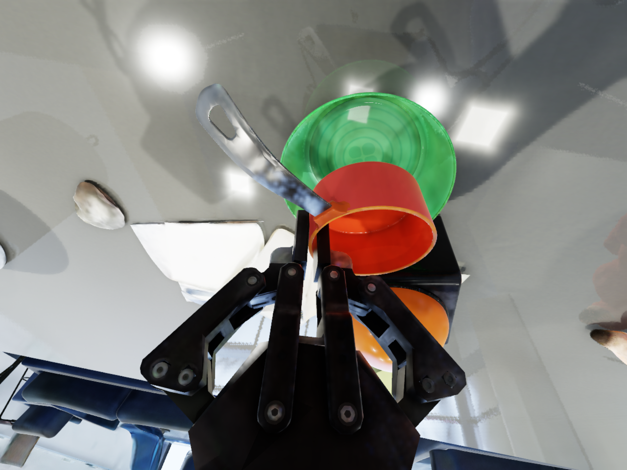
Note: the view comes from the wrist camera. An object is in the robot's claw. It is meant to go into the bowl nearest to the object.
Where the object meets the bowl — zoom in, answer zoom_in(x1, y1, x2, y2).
zoom_in(130, 30, 500, 400)
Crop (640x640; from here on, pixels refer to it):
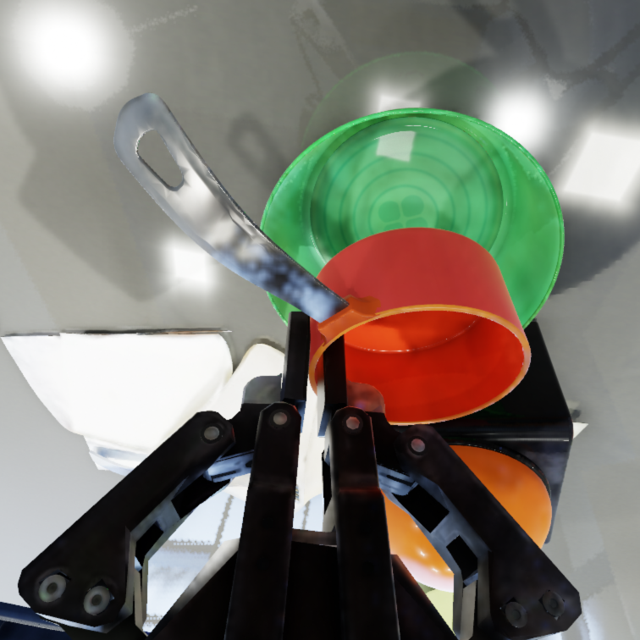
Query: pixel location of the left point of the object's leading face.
(309, 303)
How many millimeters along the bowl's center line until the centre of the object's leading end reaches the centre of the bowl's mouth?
15 mm
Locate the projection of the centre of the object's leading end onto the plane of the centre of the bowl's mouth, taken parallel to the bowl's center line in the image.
(399, 272)
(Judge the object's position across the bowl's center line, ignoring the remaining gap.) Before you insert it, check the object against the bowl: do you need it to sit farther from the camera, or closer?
Closer
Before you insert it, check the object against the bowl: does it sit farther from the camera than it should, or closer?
Farther
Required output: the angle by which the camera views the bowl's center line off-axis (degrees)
31.4°
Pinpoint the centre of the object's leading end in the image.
(398, 294)
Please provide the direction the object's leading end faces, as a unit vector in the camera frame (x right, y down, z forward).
[-0.02, -0.83, 0.55]
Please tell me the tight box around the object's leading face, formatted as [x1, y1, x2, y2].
[310, 224, 491, 344]
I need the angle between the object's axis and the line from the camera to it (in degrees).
50.1°
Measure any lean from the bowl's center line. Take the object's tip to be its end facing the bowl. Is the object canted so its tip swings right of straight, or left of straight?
Left
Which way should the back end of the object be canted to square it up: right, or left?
It should be canted left.
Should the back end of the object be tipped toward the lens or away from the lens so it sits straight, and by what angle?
Toward the lens, 15.5°
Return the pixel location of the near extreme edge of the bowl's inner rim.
(405, 112)
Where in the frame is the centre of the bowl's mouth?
(401, 270)
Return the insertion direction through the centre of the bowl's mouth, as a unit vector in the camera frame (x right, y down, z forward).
[0.14, -0.66, 0.74]
